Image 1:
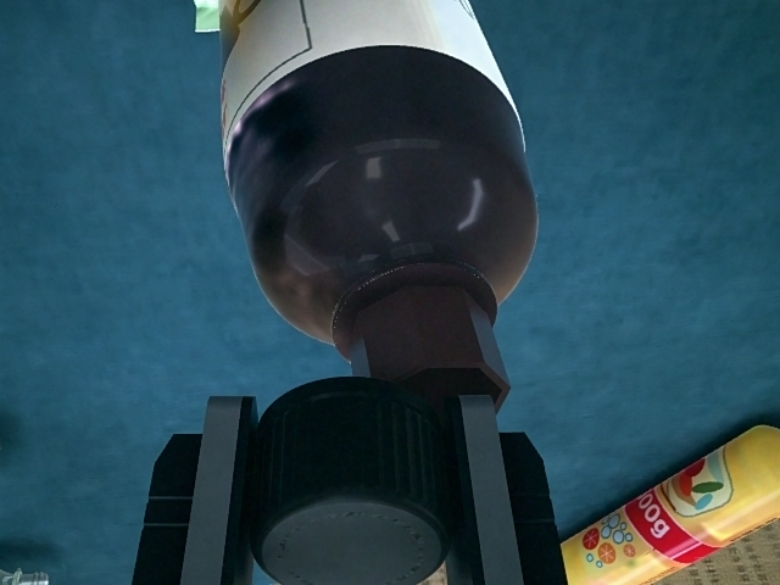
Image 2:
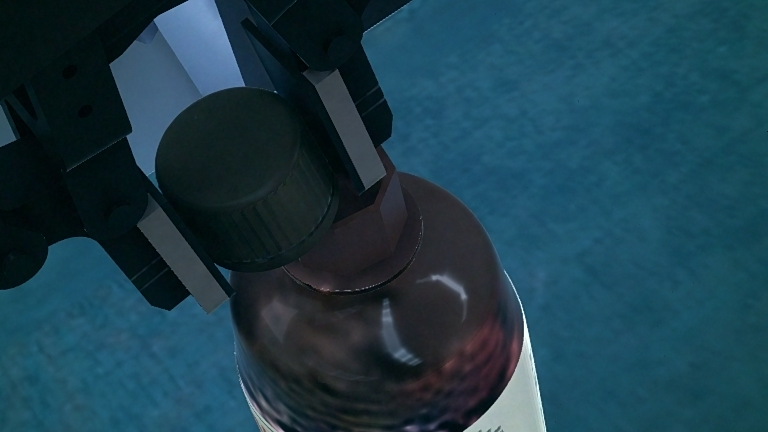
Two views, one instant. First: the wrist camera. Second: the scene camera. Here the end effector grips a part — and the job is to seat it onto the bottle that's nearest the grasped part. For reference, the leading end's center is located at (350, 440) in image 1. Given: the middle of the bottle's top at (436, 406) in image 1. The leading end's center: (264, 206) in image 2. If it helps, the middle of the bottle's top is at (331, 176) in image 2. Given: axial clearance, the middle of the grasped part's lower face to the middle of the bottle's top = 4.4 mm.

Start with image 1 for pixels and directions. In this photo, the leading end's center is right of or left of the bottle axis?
Left
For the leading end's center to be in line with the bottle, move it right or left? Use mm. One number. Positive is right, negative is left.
14.7
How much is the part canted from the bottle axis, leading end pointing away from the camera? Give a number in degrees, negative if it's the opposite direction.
6
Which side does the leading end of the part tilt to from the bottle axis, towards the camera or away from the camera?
Away
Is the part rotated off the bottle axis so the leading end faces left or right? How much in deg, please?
6° right
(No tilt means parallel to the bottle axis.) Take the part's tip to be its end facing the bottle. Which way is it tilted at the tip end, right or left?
right
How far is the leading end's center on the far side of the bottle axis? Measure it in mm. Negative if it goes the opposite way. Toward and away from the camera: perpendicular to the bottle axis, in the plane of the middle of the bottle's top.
-2.2
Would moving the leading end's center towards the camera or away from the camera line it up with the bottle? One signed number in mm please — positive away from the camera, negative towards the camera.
2.2
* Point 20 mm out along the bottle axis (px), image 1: (462, 518)
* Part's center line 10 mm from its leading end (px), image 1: (351, 494)
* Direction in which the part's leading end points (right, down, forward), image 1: [-0.05, -0.68, 0.73]
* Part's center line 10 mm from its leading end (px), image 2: (245, 176)
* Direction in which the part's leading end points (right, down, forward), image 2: [0.30, 0.55, 0.78]
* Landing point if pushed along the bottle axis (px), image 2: (269, 219)
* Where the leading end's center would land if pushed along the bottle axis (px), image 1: (346, 416)
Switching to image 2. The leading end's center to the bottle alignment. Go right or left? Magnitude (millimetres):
14.1 mm right
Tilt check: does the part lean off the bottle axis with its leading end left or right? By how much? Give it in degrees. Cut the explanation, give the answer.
8° right
